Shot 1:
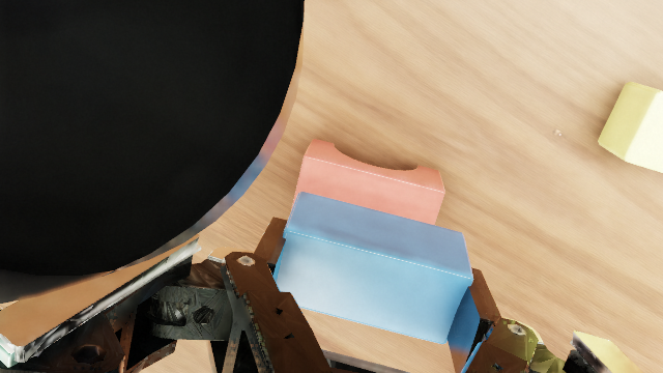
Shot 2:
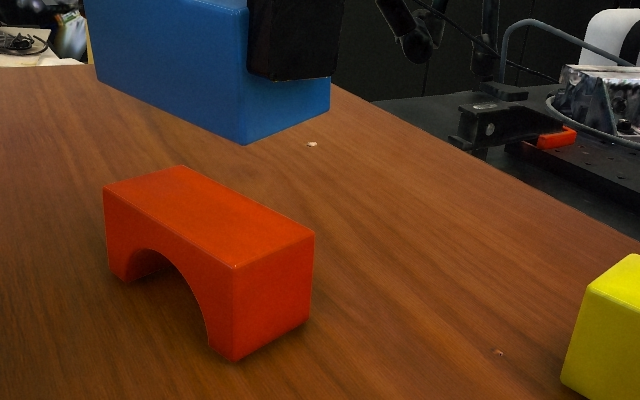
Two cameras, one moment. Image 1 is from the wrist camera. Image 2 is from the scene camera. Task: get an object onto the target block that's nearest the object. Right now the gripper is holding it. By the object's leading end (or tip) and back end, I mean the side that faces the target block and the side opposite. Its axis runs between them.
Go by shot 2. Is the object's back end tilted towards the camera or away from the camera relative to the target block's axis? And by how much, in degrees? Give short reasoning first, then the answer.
If it were straight, the object would be seen about 74° from end-on
It's seen about 69° from end-on
Its back end leans 74 - 69 = 5° towards the camera, so its leading end points away from the camera
Answer: towards, 5°

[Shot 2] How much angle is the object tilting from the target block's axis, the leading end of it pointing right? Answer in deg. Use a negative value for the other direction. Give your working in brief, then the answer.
Leading end at (207,96)
20 mm back along its center line: (199,15)
If it were straight, that would be at (207,14)
The difference has a component of 8.0 px left
At about 4.29 px/mm, that's 8.0 / 4.29 = 1.9 mm
Its back end leans asin(1.9 / 20) = 5° that way, so its leading end points right
Answer: +5

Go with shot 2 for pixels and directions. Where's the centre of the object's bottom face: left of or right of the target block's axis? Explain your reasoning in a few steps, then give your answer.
Leading end at (207,96), target block at (204,207)
Gap along the axis ≈ 33.1 mm
Pushed straight on, it lands at (207,213)
Its miss has a component of 2.9 px right
Scale that way ≈ 3.67 px/mm
Offset = 2.9 / 3.67 = 0.8 mm
Answer: right

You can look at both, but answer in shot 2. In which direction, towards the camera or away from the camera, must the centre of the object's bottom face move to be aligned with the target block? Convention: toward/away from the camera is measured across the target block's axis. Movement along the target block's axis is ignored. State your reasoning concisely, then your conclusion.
Shot 2: leading end at (207,96), target block at (204,207)
Shot 1: leading end at (371,243), target block at (366,205)
Let g be the gap along the axis, d the offset away from shot 2's camera, and s the offset to the right in shot 2
s ≈ 0.8 mm
In shot 2 it looks 28.0 mm out along the axis: 0.9 g + 0.44 d = 28.0
In shot 1 it looks 13.6 mm out along the axis: 0.34 g - 0.7 d - 0.63 s = 13.6
Solving: g = 33.1 mm, d = -4.1 mm
Answer: away
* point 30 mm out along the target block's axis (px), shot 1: (363,233)
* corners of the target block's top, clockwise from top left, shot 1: (303,154), (446,190), (426,253), (289,219)
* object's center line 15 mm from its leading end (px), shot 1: (369,266)
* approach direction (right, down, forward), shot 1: [0.09, -0.31, 0.95]
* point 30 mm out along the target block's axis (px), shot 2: (204,103)
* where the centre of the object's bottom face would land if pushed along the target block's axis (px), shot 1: (373,211)

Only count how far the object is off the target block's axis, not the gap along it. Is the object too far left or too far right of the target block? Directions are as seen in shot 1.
right

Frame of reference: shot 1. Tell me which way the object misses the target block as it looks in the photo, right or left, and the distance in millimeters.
Right, 3.1 millimeters
